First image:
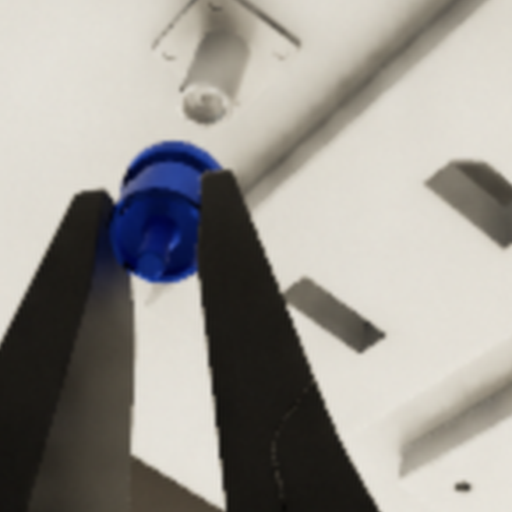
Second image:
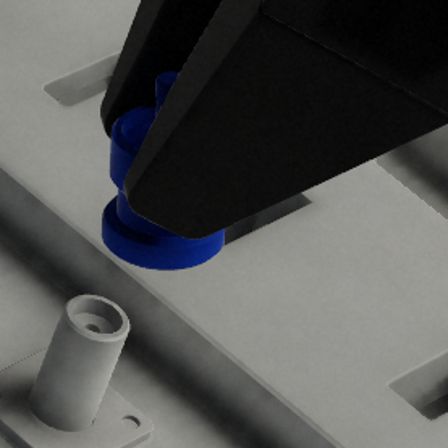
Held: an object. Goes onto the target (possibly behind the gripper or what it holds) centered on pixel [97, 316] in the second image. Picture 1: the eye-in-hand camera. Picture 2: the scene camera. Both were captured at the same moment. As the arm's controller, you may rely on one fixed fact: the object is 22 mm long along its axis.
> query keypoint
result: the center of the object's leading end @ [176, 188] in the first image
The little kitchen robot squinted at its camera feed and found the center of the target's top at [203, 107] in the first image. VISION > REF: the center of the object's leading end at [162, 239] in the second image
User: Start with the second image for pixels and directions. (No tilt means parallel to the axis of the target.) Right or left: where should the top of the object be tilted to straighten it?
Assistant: right

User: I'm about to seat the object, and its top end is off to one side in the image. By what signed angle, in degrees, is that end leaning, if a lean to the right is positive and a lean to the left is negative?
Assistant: -16°

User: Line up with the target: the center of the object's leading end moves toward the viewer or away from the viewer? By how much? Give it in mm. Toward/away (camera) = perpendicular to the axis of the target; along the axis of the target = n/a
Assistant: Away, 0.2 mm

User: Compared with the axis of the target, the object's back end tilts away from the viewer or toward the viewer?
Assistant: Away

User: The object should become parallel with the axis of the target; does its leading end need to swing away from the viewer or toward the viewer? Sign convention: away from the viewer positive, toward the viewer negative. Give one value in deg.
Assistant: 3
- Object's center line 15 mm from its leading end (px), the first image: [159, 238]
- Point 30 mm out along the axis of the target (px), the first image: [151, 244]
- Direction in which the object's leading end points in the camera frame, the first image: [0.18, -0.46, 0.87]
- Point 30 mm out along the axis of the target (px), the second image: [172, 126]
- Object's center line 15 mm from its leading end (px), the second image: [168, 130]
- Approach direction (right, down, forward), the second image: [-0.31, 0.75, 0.58]
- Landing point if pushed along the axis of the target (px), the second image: [126, 328]
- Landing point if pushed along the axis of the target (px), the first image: [199, 127]
